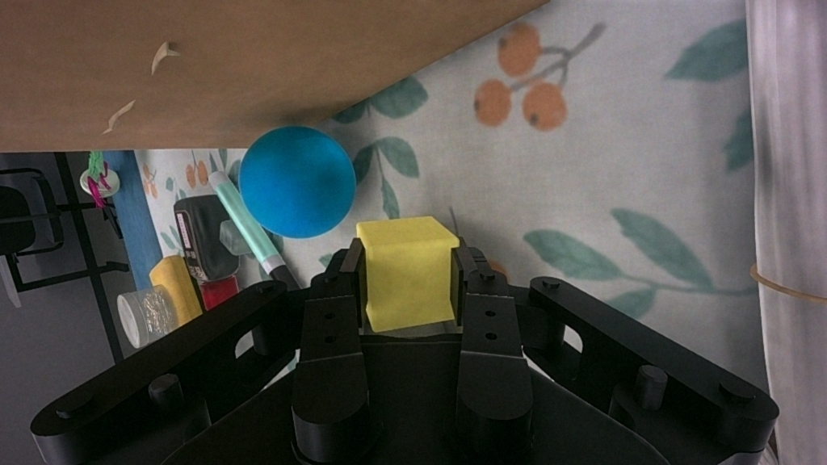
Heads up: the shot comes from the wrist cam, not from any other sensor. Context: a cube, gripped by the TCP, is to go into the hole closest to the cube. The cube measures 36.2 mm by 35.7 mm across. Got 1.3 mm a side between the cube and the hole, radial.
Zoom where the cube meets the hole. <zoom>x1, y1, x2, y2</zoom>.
<zoom>310, 180, 490, 360</zoom>
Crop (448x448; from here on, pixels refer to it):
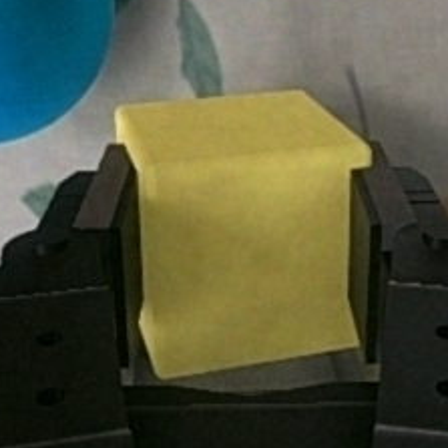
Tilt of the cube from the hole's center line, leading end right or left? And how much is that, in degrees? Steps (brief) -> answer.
Leading end at (238, 313)
30 mm back along its center line: (235, 156)
If it were straight, that would be at (237, 154)
The difference has a component of 1.2 px left
At about 5.85 px/mm, that's 1.2 / 5.85 = 0.2 mm
Its tail end leans asin(0.2 / 30) = 0° that way
Answer: 0 degrees
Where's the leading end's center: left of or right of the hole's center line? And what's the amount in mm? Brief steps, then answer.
Leading end at (238, 313), hole at (237, 332)
Gap along the axis ≈ 1.3 mm
Pushed straight in, it lands at (238, 320)
Its miss has a component of 0.8 px right
Scale that way ≈ 5.61 px/mm
Offset = 0.8 / 5.61 = 0.1 mm
Answer: right, 0.1 mm
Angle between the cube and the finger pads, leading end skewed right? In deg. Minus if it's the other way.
0
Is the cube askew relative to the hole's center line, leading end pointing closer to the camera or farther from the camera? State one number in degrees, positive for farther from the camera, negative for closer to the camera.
2
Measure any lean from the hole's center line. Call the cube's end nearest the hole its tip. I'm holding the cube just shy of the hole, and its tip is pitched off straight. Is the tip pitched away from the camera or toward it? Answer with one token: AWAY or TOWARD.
AWAY
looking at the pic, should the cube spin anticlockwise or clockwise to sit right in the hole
clockwise
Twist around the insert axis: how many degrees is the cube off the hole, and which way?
12°, counterclockwise
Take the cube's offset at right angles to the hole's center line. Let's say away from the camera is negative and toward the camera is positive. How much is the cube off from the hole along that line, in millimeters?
-4.6 mm
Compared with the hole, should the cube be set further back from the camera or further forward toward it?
Further forward
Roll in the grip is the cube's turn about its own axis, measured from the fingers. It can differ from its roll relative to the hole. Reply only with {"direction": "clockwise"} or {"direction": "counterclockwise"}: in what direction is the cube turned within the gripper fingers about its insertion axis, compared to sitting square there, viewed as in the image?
{"direction": "counterclockwise"}
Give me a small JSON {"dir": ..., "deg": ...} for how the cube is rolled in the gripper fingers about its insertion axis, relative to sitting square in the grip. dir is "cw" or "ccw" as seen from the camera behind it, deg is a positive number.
{"dir": "ccw", "deg": 15}
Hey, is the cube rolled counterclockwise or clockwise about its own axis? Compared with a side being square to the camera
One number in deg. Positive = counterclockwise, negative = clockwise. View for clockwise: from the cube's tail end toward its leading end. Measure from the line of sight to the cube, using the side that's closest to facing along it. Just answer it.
15
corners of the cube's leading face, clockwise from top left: (123, 283), (300, 258), (370, 347), (157, 384)
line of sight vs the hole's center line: 62 degrees
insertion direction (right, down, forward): [0.00, 0.96, 0.26]
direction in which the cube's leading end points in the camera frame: [0.01, 0.95, 0.30]
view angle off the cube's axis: 61 degrees
